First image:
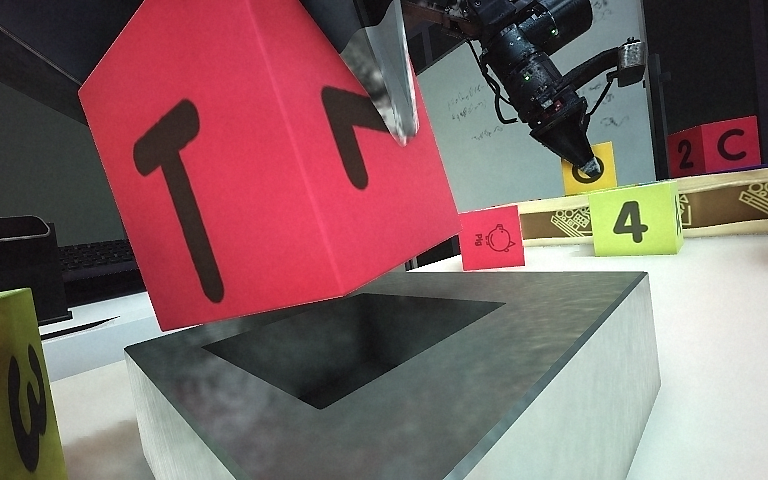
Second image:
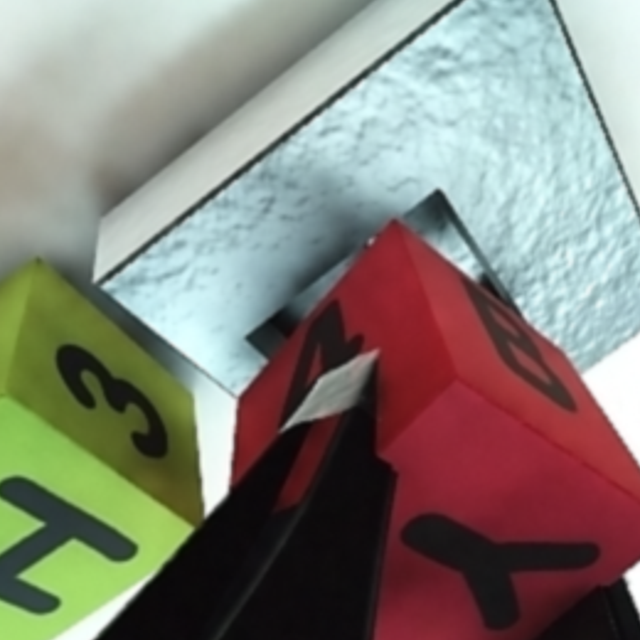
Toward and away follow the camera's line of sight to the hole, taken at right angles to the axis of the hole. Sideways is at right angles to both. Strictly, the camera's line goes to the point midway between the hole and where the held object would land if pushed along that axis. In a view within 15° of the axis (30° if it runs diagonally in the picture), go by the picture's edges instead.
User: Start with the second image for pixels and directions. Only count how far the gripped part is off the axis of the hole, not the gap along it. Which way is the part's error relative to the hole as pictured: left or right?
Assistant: Left
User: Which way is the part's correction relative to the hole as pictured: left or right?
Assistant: Right
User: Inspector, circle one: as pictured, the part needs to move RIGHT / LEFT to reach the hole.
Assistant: Right
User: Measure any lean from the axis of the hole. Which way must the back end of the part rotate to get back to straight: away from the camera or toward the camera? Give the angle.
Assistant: Away from the camera, 6°
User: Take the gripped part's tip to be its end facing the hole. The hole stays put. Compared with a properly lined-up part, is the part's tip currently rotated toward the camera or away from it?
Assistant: The tip is rotated 6° away from the camera.
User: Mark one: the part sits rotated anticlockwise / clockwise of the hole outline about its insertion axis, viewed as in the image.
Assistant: anticlockwise
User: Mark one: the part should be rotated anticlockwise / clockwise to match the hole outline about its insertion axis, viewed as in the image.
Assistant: clockwise
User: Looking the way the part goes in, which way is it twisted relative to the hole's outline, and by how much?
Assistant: Counterclockwise, 15°
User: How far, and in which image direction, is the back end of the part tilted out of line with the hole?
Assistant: 7° to the left
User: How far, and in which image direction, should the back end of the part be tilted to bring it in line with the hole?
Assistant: 7° to the right
